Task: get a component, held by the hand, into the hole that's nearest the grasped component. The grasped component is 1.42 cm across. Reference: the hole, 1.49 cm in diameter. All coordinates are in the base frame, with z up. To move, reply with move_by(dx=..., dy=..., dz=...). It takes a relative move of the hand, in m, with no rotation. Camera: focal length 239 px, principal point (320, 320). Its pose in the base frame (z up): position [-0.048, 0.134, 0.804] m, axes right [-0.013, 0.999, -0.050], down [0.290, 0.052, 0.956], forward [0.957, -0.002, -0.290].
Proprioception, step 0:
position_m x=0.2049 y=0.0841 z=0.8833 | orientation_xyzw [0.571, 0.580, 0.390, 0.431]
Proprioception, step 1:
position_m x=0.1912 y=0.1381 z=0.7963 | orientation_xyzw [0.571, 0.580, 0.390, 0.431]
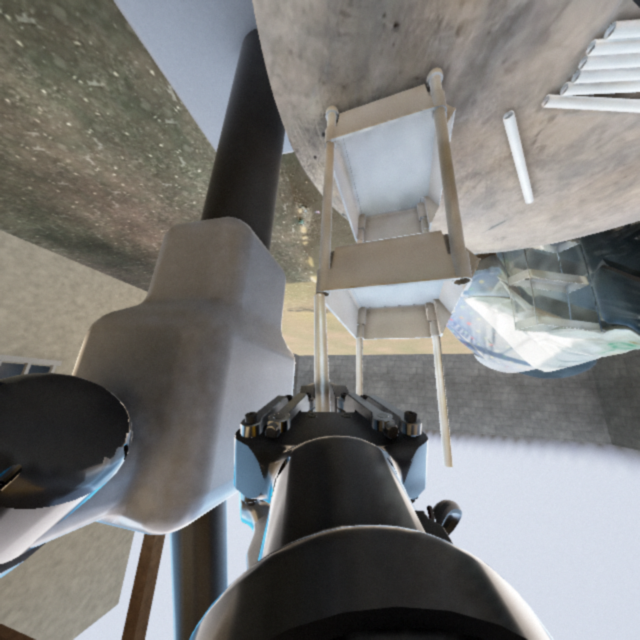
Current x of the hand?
0.1912

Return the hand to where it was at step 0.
move_by(dx=0.0137, dy=-0.0540, dz=0.0870)
